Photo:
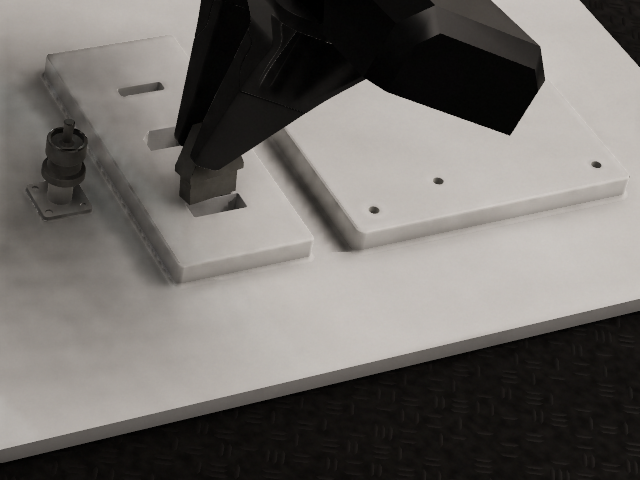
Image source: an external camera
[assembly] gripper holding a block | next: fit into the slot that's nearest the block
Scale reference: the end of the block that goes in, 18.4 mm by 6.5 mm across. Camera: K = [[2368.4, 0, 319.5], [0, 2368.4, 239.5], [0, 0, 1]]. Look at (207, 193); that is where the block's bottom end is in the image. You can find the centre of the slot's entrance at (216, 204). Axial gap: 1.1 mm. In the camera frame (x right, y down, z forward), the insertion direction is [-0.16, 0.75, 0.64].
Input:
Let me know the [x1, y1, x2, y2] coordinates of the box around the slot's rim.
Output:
[185, 192, 247, 217]
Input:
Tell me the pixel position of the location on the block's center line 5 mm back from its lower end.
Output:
(208, 180)
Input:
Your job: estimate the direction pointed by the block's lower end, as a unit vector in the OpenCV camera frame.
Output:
[-0.09, 0.82, 0.57]
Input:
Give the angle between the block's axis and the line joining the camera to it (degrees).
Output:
56°
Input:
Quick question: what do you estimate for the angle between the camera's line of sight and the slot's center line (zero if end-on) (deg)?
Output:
50°
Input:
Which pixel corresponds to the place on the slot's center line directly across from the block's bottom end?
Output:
(216, 202)
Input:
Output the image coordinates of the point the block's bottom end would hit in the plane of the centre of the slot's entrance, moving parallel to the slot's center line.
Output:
(207, 195)
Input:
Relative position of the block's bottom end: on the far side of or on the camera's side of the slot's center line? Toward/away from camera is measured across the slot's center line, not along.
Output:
far side
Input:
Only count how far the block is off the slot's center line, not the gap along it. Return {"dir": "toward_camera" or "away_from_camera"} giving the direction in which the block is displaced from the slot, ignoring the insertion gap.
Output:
{"dir": "away_from_camera"}
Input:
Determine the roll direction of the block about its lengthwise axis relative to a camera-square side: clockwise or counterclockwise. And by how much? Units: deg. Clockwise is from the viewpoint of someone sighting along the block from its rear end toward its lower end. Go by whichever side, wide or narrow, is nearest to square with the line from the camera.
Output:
counterclockwise, 36°
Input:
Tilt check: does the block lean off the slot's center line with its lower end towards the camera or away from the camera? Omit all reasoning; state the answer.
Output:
towards
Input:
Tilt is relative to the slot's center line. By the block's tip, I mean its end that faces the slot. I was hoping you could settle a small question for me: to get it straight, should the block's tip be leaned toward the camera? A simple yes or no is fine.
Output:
No
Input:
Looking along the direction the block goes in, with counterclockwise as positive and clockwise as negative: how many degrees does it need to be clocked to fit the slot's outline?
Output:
-8°
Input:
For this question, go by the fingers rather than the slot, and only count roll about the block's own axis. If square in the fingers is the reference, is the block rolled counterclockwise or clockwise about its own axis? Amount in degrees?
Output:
counterclockwise, 9°
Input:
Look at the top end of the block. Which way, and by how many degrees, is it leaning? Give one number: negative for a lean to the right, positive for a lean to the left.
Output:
+5°
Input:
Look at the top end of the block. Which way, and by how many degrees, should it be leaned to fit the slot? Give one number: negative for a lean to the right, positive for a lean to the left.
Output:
-5°
